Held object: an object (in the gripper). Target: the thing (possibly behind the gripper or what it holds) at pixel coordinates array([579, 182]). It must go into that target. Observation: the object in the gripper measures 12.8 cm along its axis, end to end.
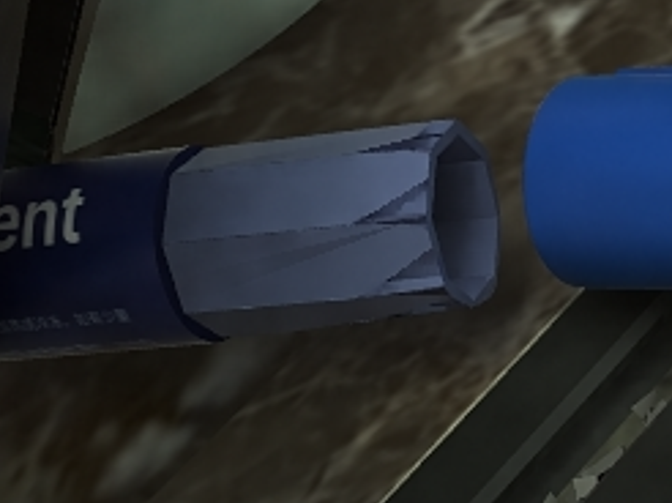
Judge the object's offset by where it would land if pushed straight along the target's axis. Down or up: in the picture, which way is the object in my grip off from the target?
down
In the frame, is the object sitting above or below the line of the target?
Below
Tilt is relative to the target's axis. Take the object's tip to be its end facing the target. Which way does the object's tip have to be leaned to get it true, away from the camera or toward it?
Toward
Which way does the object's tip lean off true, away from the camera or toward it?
Away
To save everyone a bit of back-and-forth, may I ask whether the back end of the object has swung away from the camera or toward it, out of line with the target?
Toward
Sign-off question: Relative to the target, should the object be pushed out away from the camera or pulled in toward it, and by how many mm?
Out away from the camera, 11.3 mm
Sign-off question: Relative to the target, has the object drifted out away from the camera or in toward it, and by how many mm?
In toward the camera, 11.3 mm
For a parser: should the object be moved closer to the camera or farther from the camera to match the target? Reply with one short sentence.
It should be moved farther from the camera.
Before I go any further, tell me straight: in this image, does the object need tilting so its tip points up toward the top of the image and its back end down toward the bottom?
No
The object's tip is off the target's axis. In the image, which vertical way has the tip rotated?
Up
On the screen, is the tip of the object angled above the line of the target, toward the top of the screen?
Yes
